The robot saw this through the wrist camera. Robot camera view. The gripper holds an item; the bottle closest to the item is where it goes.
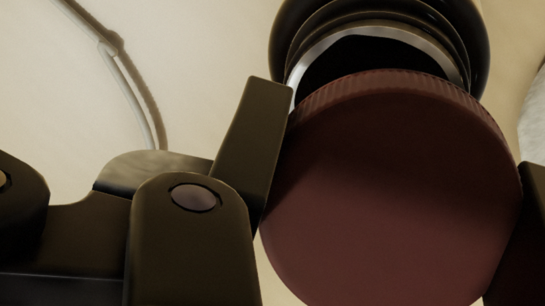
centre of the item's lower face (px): [389, 188]
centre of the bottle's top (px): [375, 113]
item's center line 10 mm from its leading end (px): [391, 215]
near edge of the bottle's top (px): [379, 26]
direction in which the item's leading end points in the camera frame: [-0.05, -0.32, 0.95]
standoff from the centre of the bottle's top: 23.4 mm
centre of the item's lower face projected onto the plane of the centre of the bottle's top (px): [391, 120]
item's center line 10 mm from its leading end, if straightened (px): [387, 224]
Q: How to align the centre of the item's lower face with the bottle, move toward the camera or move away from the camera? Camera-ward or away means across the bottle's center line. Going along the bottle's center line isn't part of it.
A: toward
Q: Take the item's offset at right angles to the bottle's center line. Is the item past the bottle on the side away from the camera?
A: Yes
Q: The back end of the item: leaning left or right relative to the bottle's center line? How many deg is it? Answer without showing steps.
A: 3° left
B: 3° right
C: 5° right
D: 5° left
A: B
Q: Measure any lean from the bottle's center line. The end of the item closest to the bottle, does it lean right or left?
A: It leans left.
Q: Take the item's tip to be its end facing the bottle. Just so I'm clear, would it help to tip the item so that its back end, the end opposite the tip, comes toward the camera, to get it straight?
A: No
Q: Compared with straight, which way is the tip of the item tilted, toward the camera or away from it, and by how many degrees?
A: Away from the camera, 9°
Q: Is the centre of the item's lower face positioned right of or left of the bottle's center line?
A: right
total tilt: 9°
